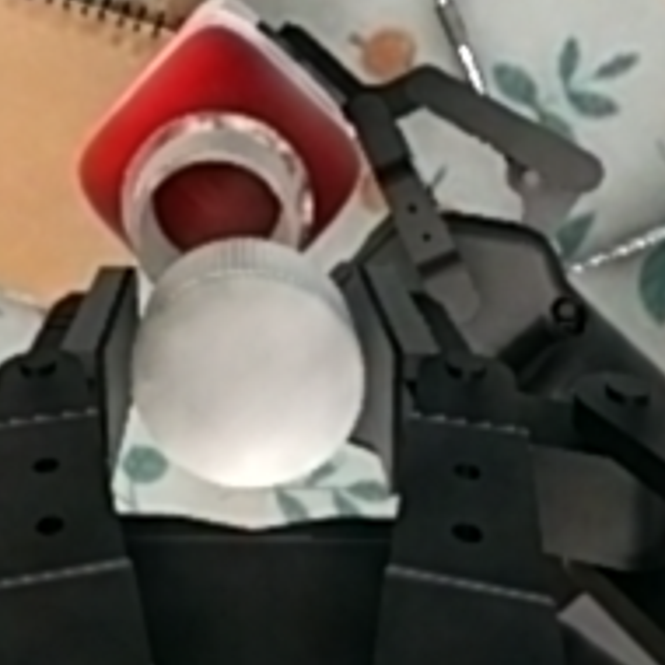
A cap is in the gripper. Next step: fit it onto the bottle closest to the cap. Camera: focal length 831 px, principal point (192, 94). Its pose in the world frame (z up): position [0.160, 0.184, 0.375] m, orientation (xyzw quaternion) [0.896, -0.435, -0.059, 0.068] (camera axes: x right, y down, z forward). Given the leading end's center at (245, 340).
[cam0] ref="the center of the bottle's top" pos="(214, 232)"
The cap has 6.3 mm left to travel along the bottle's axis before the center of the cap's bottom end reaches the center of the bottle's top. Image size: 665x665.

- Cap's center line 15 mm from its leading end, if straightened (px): (246, 381)
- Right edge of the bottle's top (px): (300, 234)

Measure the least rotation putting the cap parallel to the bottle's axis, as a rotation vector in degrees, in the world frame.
[1, -1, 0]

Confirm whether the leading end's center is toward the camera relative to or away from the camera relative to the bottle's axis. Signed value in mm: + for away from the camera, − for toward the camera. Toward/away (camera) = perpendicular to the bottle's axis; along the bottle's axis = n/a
19.2

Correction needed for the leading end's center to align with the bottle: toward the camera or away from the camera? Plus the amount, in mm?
Toward, 19.2 mm

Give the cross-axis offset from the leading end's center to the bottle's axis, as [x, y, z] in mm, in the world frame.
[11.3, 16.7, 0.0]

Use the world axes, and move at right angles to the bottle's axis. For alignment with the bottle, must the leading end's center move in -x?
No

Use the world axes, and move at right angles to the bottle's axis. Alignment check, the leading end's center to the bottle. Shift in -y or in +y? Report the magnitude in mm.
+y, 16.7 mm
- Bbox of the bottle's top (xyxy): [130, 151, 299, 312]
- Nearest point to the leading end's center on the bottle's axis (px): (213, 244)

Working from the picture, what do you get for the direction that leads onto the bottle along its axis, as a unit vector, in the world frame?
[0.00, 0.00, -1.00]

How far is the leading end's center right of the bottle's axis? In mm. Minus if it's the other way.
6.2

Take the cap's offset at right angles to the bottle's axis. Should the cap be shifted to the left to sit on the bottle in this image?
Yes
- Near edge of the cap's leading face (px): (246, 237)
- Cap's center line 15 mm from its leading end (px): (246, 379)
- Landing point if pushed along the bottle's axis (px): (244, 325)
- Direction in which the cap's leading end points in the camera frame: [0.05, -0.16, 0.99]
